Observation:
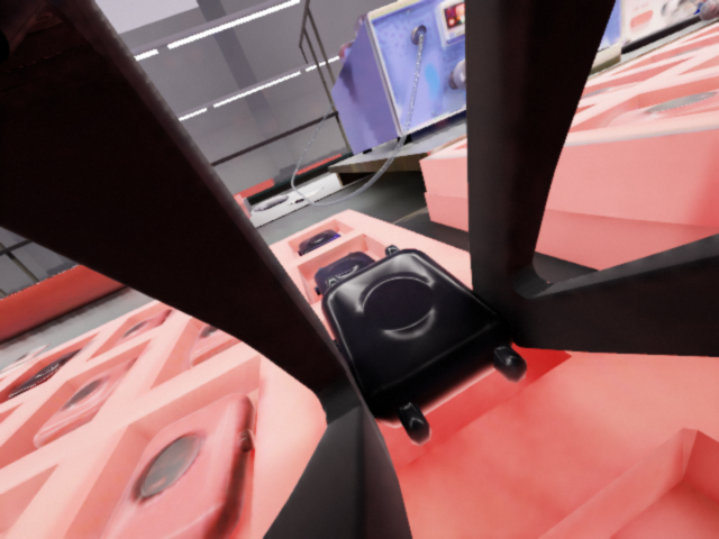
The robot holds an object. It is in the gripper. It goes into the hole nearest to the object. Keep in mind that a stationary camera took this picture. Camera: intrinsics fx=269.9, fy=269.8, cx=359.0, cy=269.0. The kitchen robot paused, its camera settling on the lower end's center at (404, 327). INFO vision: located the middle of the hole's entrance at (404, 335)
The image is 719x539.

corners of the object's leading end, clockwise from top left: (322, 310), (417, 259), (526, 353), (384, 444)
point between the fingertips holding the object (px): (432, 359)
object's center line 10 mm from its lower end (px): (397, 301)
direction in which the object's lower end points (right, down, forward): [0.28, 0.73, 0.62]
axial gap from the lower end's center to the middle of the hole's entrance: 7.8 mm
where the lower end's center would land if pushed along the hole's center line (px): (413, 349)

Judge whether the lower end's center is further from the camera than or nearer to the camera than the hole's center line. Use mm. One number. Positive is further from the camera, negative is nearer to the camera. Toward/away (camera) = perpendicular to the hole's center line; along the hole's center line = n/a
-6.3

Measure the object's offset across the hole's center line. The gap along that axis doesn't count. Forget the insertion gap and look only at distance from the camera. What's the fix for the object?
Move it away from the camera.

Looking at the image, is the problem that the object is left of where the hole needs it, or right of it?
It's right of it.

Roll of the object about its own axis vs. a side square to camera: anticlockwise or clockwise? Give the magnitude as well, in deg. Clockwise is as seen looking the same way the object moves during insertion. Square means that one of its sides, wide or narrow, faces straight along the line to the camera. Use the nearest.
anticlockwise, 18°

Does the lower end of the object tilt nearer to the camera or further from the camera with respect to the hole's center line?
further

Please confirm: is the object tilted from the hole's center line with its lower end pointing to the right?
no

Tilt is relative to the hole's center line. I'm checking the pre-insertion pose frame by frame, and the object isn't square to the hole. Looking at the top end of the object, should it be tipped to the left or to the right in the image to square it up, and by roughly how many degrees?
To the left, about 3°
